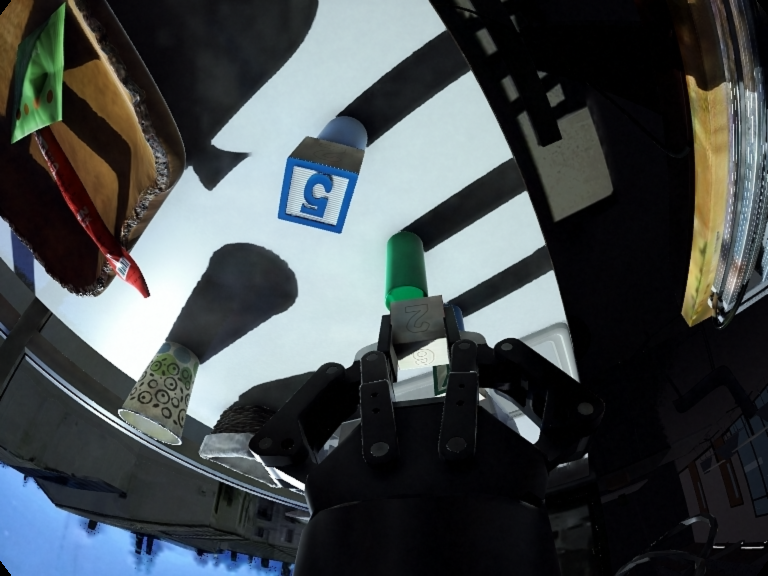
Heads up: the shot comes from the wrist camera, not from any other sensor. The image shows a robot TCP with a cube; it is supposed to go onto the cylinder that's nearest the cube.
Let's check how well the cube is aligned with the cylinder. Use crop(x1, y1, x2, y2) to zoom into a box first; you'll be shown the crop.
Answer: crop(360, 240, 490, 370)
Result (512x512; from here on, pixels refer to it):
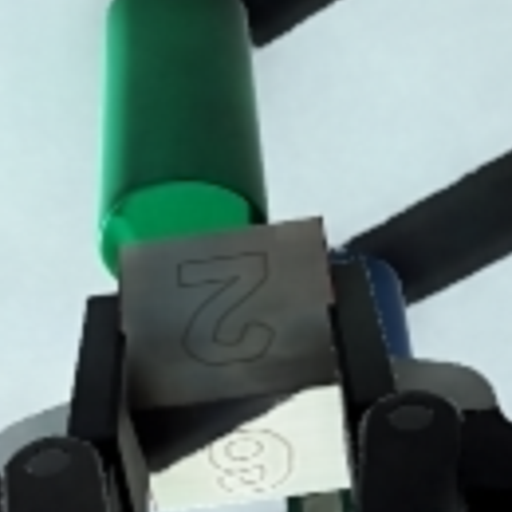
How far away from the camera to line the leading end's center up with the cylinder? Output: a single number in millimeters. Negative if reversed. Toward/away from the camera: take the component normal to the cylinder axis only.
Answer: 2.9
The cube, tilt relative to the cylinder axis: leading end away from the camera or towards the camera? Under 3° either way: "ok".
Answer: Towards
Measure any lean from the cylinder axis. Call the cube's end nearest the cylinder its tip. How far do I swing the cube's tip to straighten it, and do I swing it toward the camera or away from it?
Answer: 5°, away from the camera
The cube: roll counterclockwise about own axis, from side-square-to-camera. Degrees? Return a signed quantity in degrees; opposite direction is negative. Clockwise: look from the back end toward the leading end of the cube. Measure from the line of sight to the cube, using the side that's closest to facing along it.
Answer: 4
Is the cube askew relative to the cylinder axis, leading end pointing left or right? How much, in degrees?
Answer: Left, 2°
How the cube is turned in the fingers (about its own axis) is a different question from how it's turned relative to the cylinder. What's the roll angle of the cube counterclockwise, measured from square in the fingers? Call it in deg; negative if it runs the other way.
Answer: 0
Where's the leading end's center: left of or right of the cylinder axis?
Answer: Right
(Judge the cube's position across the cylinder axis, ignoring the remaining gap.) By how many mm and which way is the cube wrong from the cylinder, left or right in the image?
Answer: 7.0 mm right
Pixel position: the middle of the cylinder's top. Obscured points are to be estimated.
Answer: [184, 245]
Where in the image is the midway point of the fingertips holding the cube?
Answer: [234, 329]
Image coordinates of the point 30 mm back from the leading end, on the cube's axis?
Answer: [245, 453]
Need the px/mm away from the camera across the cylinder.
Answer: 4.3
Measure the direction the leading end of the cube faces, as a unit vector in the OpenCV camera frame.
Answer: [-0.01, -0.73, 0.68]
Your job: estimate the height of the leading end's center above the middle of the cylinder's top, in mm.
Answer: 12.4 mm
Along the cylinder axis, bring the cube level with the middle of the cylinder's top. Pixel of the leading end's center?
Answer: [227, 230]
